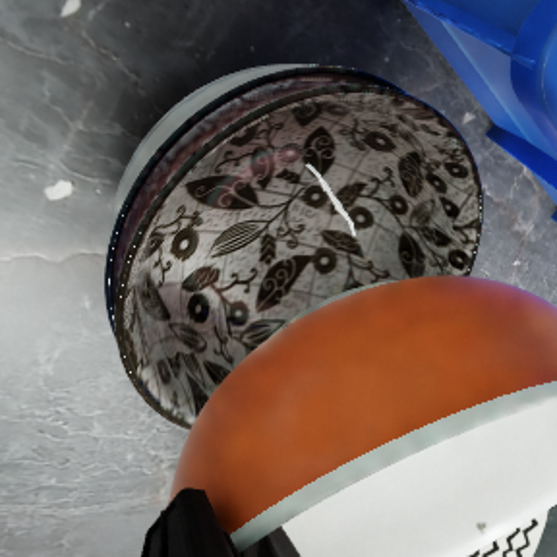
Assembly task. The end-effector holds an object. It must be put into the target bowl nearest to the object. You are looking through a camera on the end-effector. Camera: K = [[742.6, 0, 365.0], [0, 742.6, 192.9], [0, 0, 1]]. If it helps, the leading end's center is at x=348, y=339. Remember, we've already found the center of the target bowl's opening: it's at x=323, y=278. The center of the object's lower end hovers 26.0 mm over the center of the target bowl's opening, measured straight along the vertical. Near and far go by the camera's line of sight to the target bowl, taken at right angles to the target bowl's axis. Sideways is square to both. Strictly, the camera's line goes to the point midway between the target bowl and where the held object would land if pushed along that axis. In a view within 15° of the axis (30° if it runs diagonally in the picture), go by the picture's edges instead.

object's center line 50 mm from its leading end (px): x=430, y=528
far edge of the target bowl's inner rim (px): x=400, y=370
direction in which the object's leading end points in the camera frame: [-0.38, -0.73, 0.57]
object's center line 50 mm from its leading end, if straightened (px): x=463, y=476
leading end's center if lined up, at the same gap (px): x=368, y=329
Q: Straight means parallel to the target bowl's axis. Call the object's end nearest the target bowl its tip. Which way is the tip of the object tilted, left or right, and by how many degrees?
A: Right, 15 degrees
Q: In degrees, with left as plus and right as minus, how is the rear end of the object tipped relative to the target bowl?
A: +15°
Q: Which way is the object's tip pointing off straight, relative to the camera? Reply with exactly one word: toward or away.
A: toward
